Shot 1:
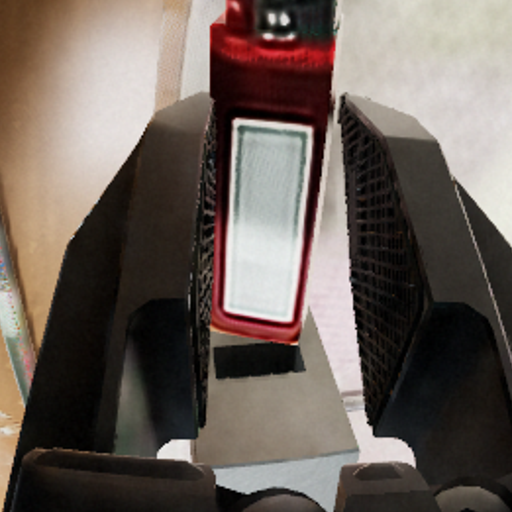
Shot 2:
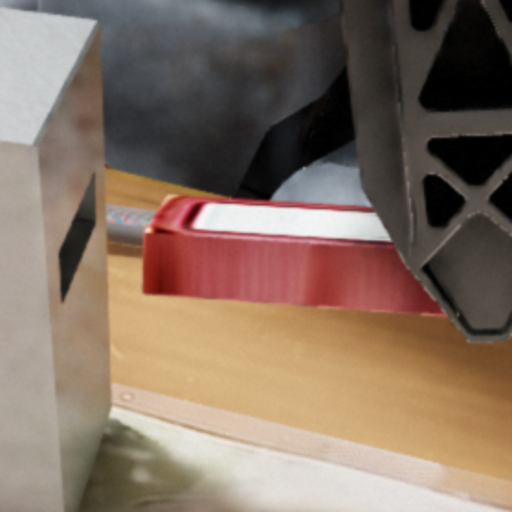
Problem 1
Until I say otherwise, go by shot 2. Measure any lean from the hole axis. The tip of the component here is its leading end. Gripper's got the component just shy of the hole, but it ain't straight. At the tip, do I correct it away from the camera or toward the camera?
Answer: Toward
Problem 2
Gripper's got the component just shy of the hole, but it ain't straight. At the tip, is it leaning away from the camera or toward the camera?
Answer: Away
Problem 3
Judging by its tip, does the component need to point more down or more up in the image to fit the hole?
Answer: up
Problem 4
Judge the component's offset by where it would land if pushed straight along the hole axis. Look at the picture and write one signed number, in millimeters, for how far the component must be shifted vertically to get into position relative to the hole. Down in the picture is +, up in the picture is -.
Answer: +0.7 mm
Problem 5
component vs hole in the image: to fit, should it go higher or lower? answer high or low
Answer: low
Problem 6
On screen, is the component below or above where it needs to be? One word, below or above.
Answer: above
